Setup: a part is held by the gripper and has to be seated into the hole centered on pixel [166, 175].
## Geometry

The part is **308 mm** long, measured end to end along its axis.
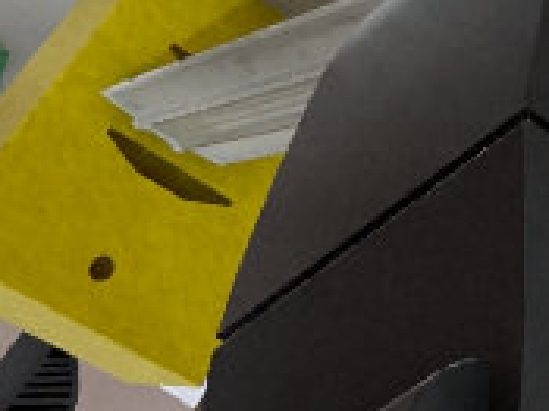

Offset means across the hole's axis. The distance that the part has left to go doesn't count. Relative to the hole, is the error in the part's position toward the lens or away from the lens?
Toward the lens
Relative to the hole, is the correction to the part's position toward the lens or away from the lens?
Away from the lens
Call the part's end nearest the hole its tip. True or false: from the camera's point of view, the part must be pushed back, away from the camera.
True
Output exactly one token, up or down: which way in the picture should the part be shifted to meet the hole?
down
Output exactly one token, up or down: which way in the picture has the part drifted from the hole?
up
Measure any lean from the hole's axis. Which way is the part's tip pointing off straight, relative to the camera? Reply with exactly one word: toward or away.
away
